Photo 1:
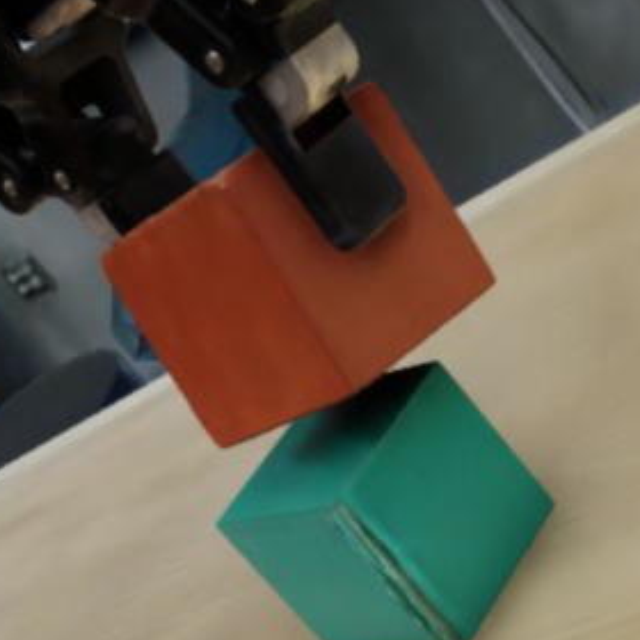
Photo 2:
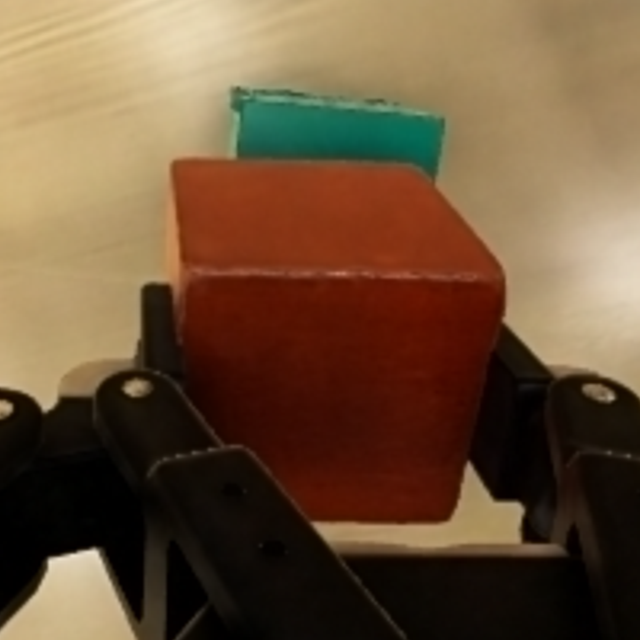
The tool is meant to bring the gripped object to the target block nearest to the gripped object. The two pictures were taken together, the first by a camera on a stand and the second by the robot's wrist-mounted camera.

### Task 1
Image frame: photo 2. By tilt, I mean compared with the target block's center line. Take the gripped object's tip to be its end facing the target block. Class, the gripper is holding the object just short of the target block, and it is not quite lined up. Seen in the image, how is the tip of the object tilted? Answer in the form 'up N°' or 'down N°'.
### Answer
up 14.4°
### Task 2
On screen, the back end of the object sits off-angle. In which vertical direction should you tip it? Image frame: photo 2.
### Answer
Up
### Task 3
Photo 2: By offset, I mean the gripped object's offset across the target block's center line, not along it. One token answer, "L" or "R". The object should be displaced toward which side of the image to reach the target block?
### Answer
R
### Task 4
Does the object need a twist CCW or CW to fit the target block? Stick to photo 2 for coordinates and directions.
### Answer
It needs a 3.5° twist CW.
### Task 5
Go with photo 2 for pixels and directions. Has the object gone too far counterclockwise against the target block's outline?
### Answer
Yes
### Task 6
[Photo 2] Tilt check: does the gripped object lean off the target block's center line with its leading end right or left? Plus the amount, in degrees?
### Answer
4.2° left
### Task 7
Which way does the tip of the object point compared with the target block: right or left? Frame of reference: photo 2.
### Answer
Left
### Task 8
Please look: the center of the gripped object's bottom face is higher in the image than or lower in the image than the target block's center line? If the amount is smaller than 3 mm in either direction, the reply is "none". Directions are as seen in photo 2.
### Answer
Lower
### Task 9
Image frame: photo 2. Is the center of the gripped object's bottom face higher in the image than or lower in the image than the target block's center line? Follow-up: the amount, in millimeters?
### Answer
12 mm lower
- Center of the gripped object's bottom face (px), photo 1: (358, 369)
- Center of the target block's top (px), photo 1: (325, 442)
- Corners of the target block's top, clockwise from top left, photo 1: (316, 387), (443, 355), (334, 508), (211, 526)
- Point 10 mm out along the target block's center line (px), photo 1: (296, 410)
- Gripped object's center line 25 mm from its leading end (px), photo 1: (295, 270)
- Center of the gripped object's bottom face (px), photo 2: (281, 267)
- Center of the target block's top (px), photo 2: (326, 207)
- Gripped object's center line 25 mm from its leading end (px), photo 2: (302, 328)
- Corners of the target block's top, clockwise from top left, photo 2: (235, 96), (448, 116), (415, 315), (213, 292)
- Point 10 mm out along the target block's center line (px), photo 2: (333, 214)
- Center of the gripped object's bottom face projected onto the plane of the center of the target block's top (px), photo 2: (277, 258)
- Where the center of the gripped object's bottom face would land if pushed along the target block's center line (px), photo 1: (381, 395)
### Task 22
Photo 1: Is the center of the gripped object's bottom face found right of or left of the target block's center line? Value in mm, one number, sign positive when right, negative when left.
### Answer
16
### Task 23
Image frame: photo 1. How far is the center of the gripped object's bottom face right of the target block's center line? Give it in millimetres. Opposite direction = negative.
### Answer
16
